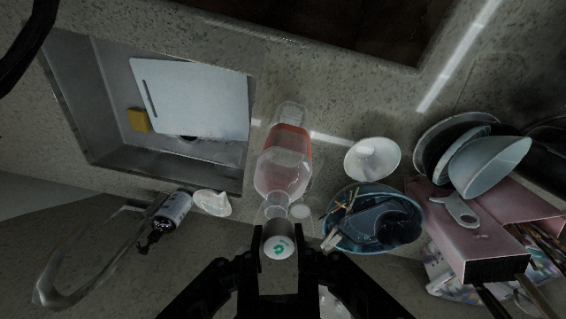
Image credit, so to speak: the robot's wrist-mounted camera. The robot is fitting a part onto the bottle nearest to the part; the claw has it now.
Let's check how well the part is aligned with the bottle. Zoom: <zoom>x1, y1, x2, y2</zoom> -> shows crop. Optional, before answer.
<zoom>230, 170, 330, 270</zoom>
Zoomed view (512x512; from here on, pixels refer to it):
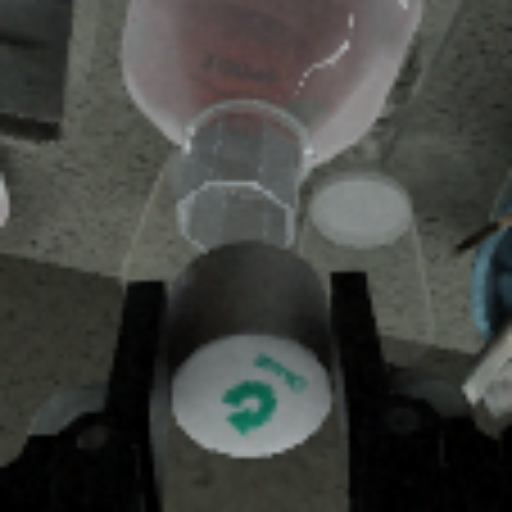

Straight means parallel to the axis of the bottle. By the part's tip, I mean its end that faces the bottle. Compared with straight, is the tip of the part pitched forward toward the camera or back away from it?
The tip is pitched back away from the camera.

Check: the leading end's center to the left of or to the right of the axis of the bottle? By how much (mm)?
Right, 5 mm

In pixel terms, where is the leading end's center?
[247, 307]

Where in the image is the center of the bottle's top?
[235, 222]

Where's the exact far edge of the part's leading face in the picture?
[240, 370]

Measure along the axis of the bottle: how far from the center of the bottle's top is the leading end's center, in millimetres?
22 mm

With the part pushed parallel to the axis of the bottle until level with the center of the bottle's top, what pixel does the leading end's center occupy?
[258, 222]
